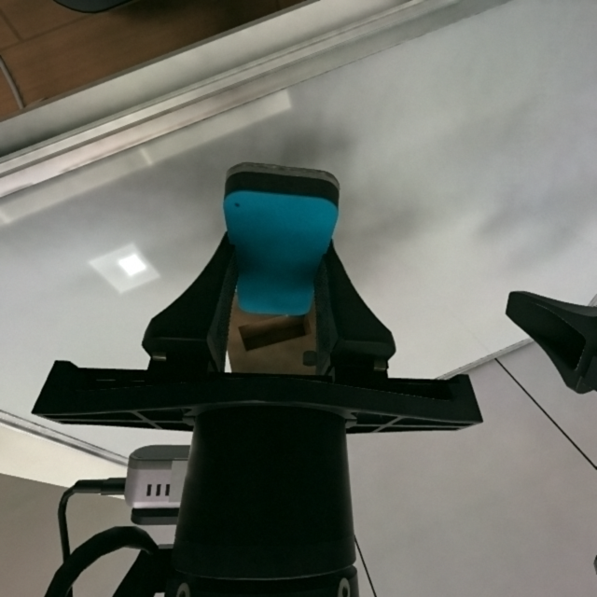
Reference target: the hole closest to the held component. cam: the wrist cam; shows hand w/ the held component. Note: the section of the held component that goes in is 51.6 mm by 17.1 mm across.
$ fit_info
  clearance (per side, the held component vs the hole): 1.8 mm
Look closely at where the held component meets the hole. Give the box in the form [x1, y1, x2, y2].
[110, 150, 400, 440]
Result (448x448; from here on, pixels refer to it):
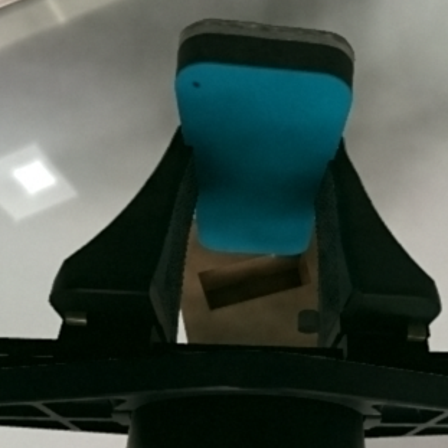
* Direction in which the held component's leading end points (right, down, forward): [-0.10, 0.48, 0.87]
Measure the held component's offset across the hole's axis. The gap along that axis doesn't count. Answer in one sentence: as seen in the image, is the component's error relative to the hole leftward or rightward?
Its error is leftward.
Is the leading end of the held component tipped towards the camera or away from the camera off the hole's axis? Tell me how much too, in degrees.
Towards, 2 deg
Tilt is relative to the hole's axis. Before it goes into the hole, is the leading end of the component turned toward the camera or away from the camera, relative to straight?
toward
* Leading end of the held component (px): (254, 237)
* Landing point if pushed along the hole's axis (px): (254, 255)
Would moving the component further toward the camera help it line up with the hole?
Yes
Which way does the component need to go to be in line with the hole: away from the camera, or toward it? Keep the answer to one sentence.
It needs to go toward the camera.
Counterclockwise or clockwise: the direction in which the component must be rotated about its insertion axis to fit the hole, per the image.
counterclockwise
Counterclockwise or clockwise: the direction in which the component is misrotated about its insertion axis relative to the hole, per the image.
clockwise
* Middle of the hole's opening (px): (256, 277)
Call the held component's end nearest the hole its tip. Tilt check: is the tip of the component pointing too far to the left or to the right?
left
